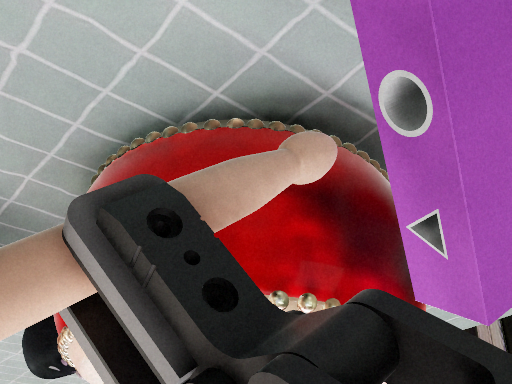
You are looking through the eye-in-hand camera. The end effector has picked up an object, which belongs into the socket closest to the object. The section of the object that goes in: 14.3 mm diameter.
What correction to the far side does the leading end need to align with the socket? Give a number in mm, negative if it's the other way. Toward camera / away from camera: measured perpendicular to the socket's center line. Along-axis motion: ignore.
0.0

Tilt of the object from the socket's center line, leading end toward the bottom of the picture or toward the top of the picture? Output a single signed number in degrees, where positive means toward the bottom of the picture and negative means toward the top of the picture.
+1

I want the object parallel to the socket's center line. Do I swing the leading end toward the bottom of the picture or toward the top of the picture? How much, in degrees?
1 degree up

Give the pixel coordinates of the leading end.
[329, 146]

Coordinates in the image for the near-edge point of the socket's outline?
[423, 95]

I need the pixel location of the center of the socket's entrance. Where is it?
[404, 104]

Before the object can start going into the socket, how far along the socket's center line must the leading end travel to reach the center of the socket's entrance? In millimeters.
33.7 mm

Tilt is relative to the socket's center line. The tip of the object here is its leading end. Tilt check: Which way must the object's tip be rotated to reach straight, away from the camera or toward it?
The tip must be rotated 14° toward the camera.

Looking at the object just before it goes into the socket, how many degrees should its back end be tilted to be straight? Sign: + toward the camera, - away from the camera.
-14°

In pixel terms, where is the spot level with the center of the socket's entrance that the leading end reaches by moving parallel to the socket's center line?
[407, 110]

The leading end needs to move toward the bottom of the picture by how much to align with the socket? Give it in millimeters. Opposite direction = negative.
-2.3

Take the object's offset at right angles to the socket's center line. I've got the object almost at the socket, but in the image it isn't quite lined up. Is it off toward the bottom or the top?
bottom

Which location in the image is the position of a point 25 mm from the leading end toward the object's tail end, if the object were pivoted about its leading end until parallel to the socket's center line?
[261, 178]

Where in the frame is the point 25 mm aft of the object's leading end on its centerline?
[272, 172]
